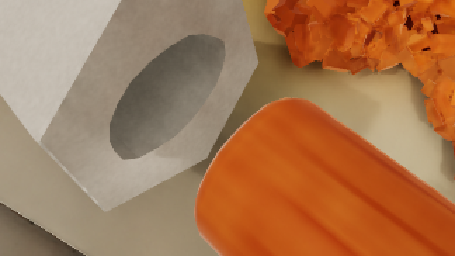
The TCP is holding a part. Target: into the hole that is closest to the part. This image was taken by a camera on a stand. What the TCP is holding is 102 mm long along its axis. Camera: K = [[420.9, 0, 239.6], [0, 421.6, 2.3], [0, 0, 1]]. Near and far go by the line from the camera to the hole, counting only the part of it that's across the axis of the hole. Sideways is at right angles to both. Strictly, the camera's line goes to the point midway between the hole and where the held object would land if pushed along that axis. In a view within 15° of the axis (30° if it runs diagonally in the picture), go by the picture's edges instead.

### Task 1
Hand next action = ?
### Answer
It's lined up and straight, so slide it straight in.
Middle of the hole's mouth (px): (173, 93)
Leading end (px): (242, 151)
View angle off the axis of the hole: 51 deg
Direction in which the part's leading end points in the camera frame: [-0.70, -0.36, 0.61]
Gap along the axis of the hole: 20 mm
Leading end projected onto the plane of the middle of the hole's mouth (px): (170, 94)
